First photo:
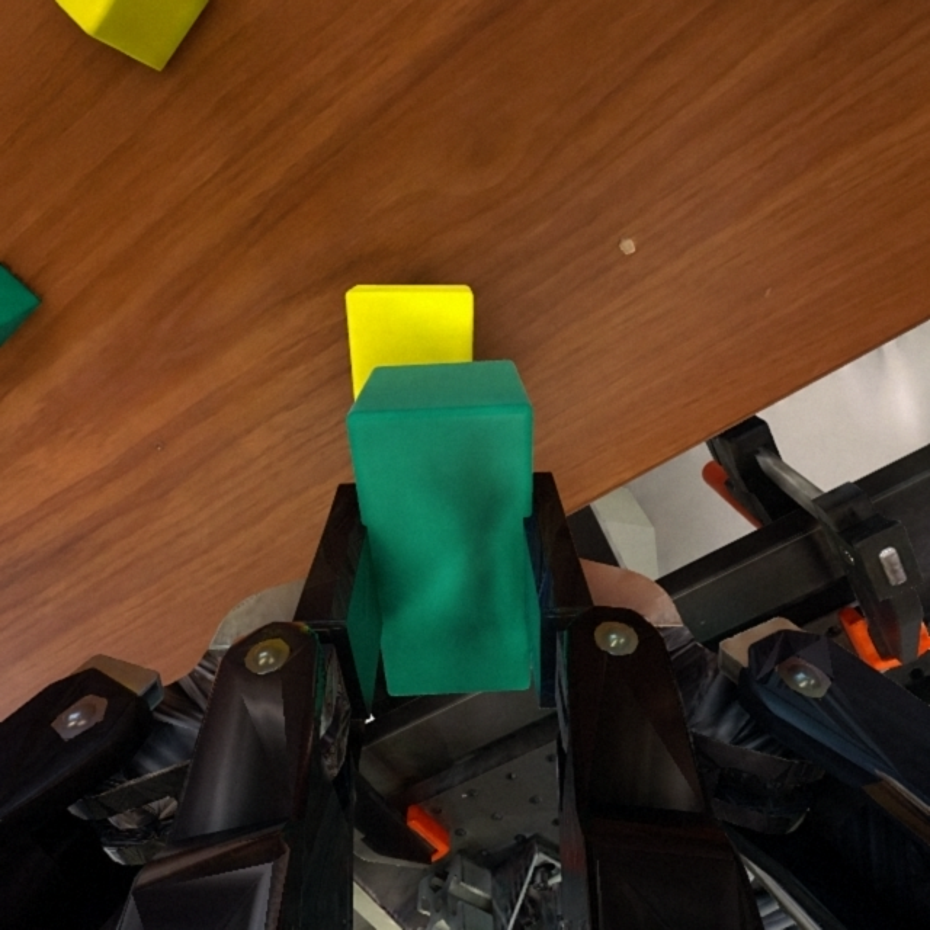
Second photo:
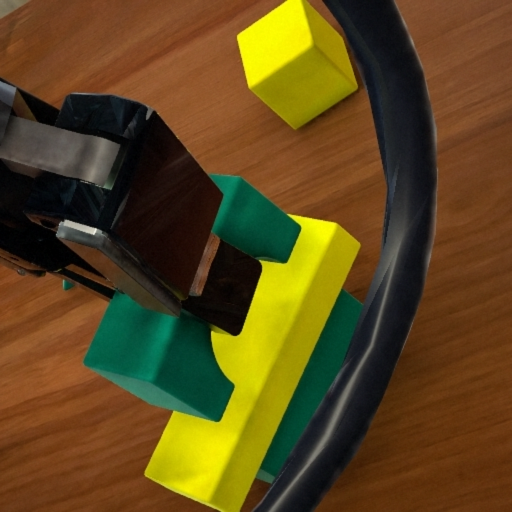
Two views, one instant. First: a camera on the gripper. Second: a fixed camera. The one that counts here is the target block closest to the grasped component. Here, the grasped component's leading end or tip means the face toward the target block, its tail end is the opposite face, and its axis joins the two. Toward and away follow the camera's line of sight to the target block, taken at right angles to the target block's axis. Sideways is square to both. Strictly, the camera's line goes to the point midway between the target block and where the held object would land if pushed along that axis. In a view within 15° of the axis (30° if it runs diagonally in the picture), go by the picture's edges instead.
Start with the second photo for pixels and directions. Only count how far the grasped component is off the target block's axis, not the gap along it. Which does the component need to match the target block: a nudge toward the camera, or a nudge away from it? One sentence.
It needs a nudge away from the camera.

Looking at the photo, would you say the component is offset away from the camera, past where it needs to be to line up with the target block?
No

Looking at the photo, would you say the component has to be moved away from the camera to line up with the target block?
Yes

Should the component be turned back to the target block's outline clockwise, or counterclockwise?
clockwise

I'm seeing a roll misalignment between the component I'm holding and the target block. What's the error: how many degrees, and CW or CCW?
3° CCW

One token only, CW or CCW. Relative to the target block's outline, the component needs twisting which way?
CW

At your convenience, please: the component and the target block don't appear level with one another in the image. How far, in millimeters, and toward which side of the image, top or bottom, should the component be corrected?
Toward the bottom, 5.6 mm

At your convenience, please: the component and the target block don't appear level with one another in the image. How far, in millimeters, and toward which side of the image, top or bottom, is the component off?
Toward the top, 5.6 mm
